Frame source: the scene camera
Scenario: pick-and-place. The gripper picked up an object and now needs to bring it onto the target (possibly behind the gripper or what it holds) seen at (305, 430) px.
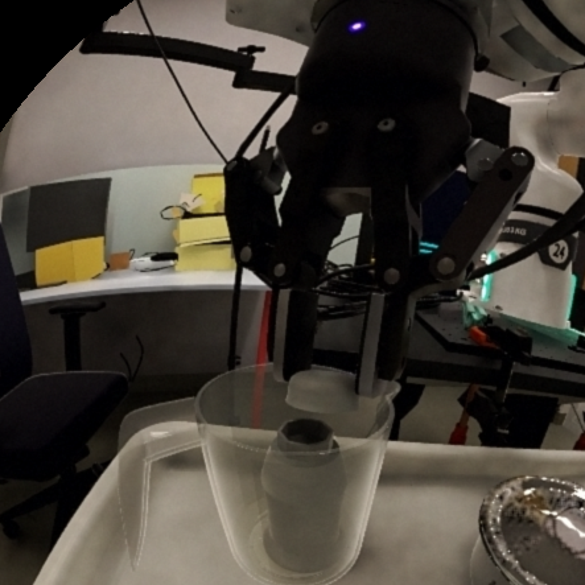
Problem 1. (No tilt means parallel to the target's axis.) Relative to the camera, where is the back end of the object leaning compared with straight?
Away from the camera
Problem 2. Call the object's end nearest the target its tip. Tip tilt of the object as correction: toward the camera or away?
As correction, the tip should be tilted 11° away from the camera.
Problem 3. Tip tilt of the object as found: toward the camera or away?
As found, the tip is tilted 11° toward the camera.
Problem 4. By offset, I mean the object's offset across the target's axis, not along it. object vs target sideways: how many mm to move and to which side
6.4 mm, left
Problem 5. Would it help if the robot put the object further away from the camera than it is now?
Yes
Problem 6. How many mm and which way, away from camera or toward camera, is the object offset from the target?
2.0 mm toward the camera.
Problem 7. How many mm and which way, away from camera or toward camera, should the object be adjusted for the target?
2.0 mm away from the camera.
